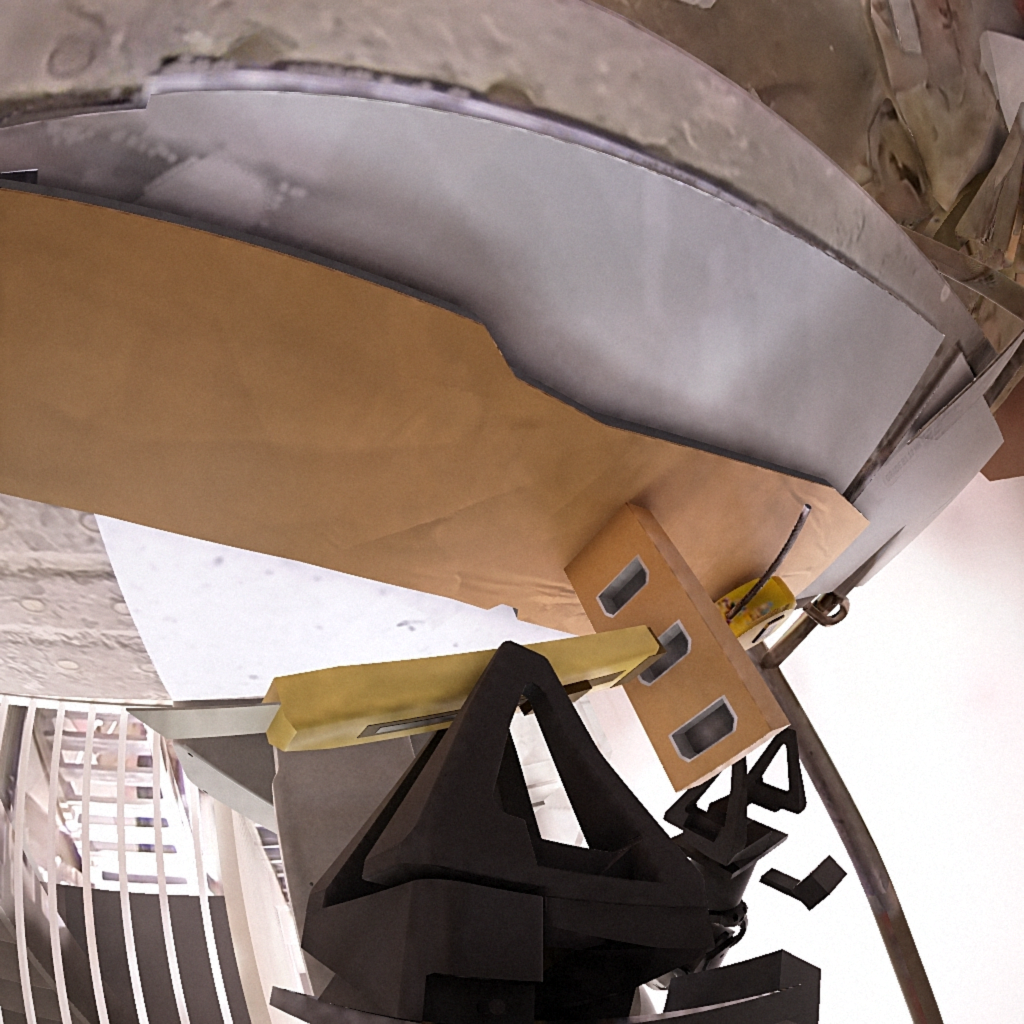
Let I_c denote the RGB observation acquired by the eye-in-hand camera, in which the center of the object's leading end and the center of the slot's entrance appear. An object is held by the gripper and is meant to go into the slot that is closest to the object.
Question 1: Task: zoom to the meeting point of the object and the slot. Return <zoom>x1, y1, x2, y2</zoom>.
<zoom>510, 540, 740, 770</zoom>
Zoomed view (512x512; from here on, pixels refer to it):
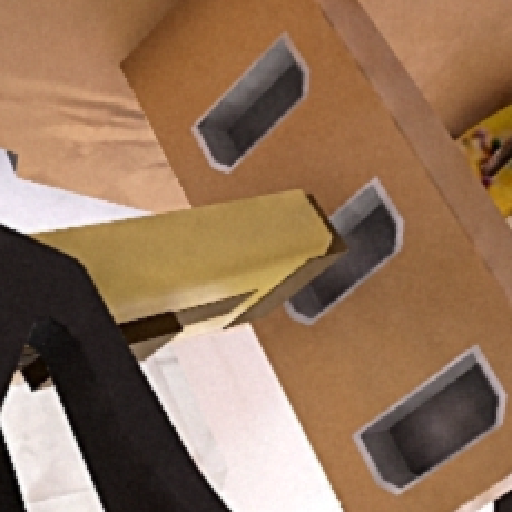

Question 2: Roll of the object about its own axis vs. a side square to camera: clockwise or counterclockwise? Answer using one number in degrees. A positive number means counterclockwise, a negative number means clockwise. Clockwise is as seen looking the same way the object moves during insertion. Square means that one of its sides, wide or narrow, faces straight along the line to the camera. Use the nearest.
23

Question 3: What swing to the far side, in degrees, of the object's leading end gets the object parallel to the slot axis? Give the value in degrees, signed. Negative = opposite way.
-7

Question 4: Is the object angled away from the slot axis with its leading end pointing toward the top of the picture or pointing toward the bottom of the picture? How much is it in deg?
8 degrees up

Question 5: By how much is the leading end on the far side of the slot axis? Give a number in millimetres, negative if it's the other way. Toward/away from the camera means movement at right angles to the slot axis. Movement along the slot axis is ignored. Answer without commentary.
0.4

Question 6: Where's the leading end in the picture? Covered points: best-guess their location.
(288, 256)

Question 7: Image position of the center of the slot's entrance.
(337, 256)

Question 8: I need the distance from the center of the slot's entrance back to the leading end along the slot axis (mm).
15.1

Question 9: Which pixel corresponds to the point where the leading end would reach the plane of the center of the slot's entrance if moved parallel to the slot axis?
(335, 257)

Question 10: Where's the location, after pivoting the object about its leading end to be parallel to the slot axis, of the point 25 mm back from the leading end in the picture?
(199, 252)
